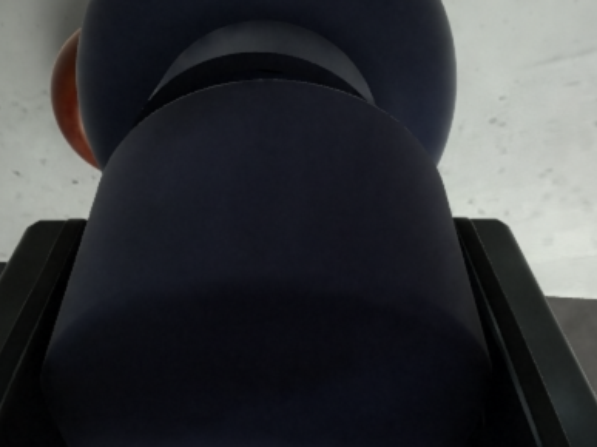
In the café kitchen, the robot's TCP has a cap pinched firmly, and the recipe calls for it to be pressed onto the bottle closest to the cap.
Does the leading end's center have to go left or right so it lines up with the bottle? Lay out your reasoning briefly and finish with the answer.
Leading end at [273, 230], bottle at [260, 195]
Gap along the axis ≈ 6.8 mm
Pushed straight on, it lands at [274, 207]
Its miss has a component of 14.2 px right
Scale that way ≈ 7.56 px/mm
Offset = 14.2 / 7.56 = 1.9 mm
So: Left
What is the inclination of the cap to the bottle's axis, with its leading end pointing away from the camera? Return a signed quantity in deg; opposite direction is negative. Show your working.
Leading end at [273, 230]
20 mm back along its center line: [271, 363]
If it were straight, that would be at [270, 323]
The difference has a component of 43.9 px away from the camera
At about 7.99 px/mm, that's 43.9 / 7.99 = 5.5 mm
Its back end leans asin(5.5 / 20) = 16° that way, so its leading end points towards the camera
So: -16
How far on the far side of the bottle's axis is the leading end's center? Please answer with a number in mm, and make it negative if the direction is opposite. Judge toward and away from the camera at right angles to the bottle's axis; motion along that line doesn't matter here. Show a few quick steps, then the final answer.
Leading end at [273, 230], bottle at [260, 195]
Gap along the axis ≈ 6.8 mm
Pushed straight on, it lands at [274, 207]
Its miss has a component of 11.0 px away from the camera
Scale that way ≈ 6.92 px/mm
Offset = 11.0 / 6.92 = 1.6 mm
So: 1.6
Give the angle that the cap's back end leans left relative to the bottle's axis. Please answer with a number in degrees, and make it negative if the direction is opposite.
-1
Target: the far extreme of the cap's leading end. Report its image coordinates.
[265, 334]
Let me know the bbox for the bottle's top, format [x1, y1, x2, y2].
[121, 52, 398, 309]
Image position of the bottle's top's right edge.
[398, 204]
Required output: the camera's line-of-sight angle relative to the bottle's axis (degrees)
24 deg
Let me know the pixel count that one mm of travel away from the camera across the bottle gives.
7.0
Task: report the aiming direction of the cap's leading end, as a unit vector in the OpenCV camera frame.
[-0.02, -0.74, 0.67]
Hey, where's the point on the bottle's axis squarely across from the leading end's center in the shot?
[259, 217]
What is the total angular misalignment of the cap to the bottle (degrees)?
16 deg
